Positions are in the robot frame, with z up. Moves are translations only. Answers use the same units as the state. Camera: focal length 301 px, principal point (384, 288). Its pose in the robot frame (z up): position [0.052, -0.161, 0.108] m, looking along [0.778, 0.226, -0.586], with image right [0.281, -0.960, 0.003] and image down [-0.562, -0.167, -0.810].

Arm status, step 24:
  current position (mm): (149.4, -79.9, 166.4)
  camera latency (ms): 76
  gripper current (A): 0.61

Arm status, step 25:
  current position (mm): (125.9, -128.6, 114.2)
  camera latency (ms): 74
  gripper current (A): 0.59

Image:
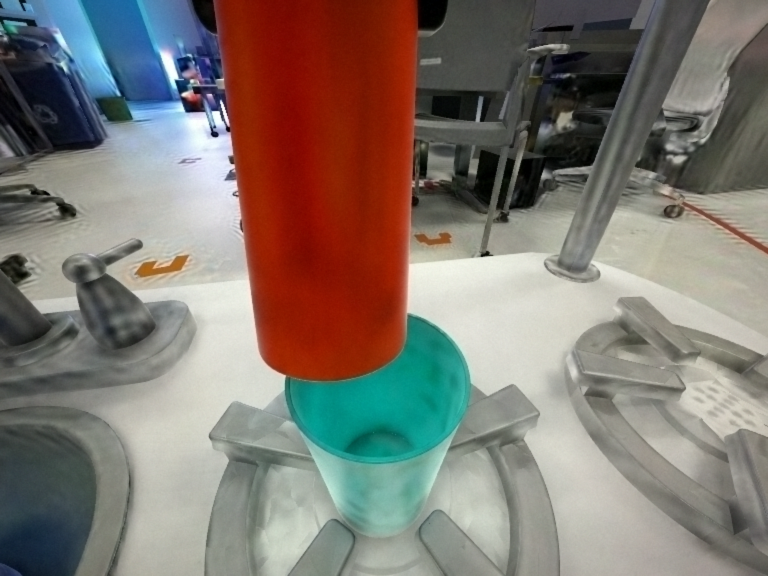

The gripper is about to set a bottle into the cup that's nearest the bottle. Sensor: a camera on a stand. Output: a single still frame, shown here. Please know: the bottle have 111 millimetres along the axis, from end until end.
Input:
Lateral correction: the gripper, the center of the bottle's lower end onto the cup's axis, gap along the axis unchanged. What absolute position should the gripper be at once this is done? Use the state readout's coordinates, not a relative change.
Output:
(128.0, -139.3, 114.2)
